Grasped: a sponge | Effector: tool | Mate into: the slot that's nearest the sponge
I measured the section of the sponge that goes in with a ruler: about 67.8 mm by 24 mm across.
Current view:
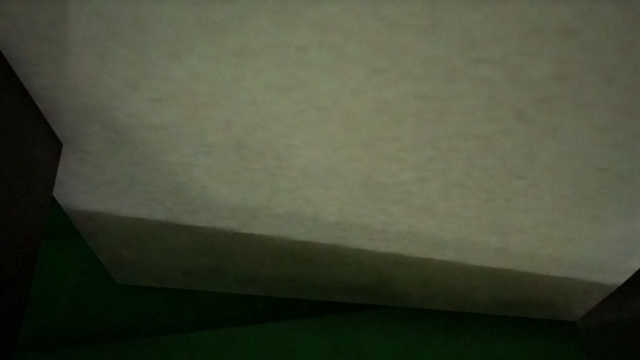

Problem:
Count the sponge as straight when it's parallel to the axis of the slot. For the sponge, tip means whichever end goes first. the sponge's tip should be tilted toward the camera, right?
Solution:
yes
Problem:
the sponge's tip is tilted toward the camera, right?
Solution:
no
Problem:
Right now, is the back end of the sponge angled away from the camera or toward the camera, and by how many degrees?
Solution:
Toward the camera, 6.1 degrees
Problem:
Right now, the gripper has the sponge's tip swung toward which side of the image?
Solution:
Left
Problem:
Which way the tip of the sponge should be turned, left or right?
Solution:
It should be turned to the right.
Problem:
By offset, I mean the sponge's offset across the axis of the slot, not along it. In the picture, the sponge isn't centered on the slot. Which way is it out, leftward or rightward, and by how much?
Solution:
Rightward, 25 mm
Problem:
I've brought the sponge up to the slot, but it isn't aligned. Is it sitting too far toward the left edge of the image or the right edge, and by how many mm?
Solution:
The right edge, 25 mm
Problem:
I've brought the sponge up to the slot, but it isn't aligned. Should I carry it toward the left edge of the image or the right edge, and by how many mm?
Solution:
The left edge, 25 mm
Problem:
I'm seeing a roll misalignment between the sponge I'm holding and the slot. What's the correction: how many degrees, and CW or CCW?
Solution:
10.3° CCW
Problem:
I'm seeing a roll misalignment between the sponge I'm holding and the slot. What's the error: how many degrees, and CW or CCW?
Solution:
10.3° CW
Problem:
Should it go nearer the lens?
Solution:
No
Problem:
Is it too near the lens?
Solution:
Yes
